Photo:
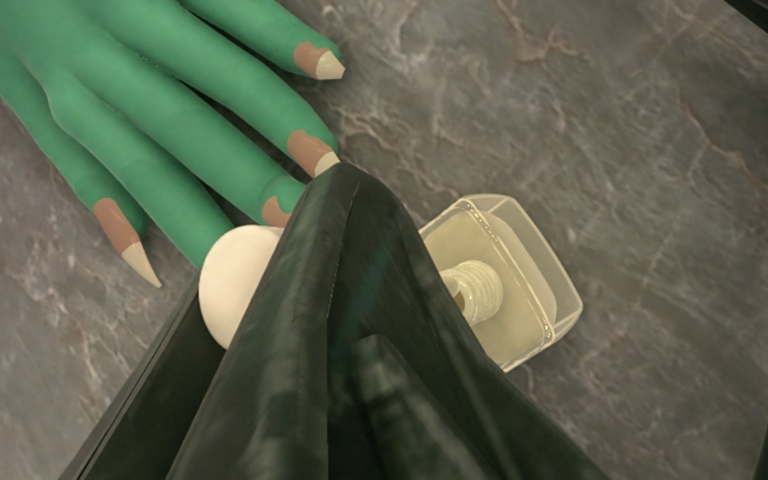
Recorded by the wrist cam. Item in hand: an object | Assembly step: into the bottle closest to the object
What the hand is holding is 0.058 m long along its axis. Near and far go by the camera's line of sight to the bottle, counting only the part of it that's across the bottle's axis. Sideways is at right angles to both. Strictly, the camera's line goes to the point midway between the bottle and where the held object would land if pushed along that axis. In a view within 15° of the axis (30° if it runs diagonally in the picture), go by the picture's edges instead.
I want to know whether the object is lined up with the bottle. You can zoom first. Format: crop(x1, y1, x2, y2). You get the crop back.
crop(400, 210, 520, 330)
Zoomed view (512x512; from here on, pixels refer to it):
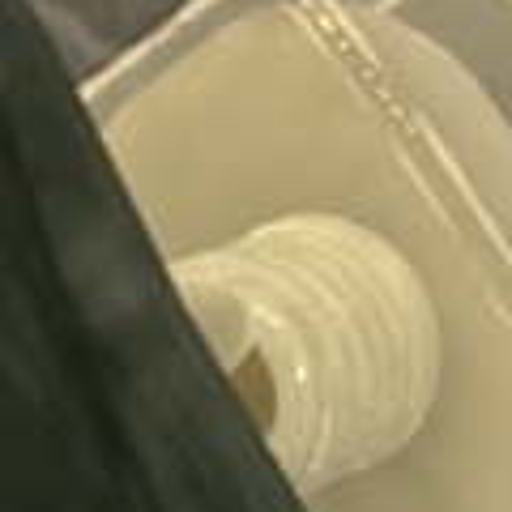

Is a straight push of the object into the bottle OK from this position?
Not yet. Tilt the object's rear end 7° down in the image, pivoting on its leading end. Move the object 2 mm down in the image and 4 mm away from the camera. Then slide it straight in.

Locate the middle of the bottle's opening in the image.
(206, 394)

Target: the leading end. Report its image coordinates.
(235, 330)

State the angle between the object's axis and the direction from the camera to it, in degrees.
25°

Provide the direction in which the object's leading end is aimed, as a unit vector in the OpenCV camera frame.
[0.51, 0.05, 0.86]

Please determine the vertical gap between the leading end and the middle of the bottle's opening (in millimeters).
4 mm

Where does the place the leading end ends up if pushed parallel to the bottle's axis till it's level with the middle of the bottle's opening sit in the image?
(266, 320)

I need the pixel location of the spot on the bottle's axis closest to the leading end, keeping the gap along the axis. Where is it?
(175, 406)
